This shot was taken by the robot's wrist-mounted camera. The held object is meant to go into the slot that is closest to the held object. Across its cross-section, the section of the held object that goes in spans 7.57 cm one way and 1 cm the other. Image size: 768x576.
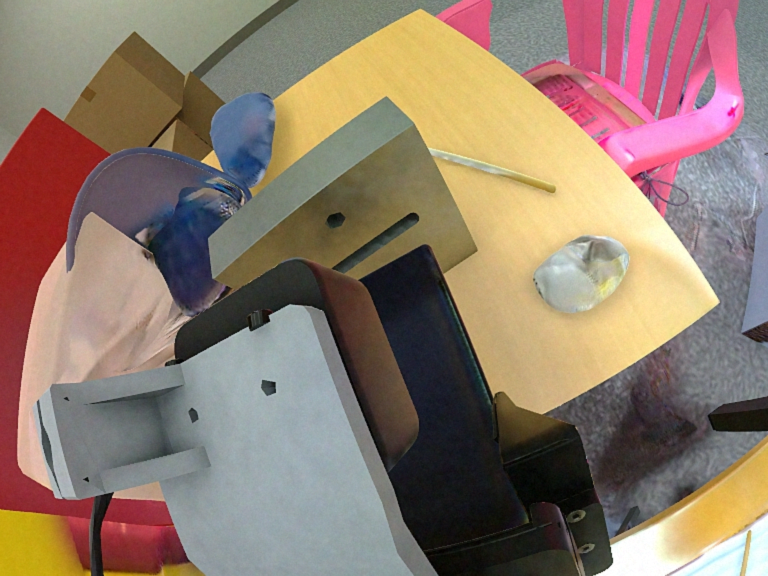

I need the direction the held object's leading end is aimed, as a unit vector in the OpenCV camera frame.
[-0.21, -0.74, 0.64]
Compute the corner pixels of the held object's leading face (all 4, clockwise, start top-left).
(323, 297), (425, 240), (431, 248), (331, 303)
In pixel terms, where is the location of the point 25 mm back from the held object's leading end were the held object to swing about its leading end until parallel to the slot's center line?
(392, 305)
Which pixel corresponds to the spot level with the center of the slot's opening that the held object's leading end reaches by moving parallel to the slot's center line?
(365, 253)
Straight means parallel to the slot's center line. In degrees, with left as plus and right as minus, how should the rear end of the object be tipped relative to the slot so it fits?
-9°
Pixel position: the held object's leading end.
(375, 273)
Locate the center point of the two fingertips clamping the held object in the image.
(425, 433)
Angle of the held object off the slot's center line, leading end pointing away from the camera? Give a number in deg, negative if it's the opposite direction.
9
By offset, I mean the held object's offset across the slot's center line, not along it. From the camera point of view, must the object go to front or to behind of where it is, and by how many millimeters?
To front, 2.0 mm
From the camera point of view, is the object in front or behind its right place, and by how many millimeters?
Behind, 2.0 mm
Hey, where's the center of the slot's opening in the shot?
(367, 250)
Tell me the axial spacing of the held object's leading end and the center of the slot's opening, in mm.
17.5
